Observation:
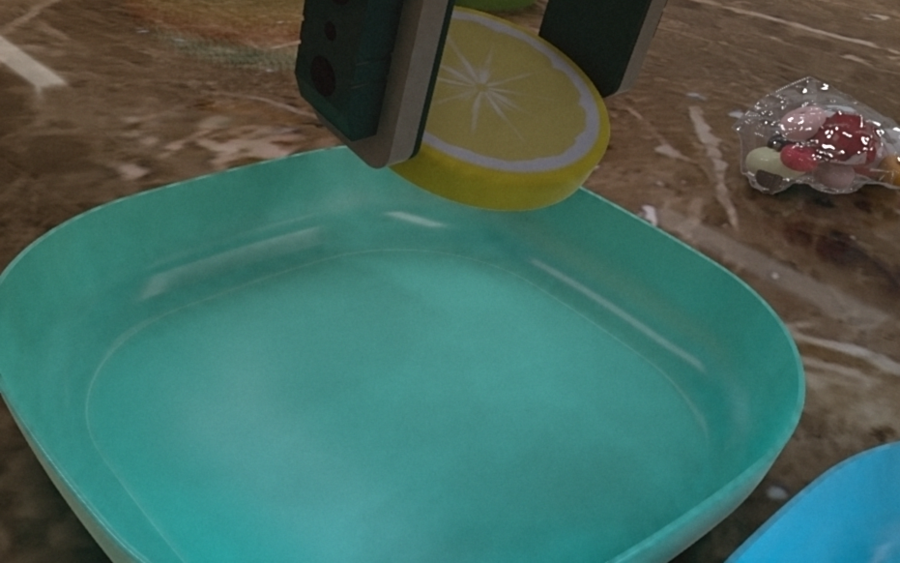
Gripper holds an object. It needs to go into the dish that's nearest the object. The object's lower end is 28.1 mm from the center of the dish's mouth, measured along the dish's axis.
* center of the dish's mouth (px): x=404, y=311
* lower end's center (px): x=468, y=120
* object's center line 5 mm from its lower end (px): x=476, y=99
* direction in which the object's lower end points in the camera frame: [-0.31, 0.68, 0.66]
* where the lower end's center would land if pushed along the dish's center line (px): x=457, y=247
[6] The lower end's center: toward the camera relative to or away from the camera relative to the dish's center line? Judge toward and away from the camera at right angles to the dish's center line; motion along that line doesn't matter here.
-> away
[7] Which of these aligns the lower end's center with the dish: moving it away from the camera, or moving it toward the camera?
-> toward
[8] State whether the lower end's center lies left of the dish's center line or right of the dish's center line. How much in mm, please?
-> 9.3 mm right
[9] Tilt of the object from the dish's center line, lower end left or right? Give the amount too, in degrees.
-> 13° left
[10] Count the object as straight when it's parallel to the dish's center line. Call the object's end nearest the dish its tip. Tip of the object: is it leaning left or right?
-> Left.
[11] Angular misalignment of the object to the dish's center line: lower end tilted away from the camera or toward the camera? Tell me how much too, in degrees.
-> 14° away
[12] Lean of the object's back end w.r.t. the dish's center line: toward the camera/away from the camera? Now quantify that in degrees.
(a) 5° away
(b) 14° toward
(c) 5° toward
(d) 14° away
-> b
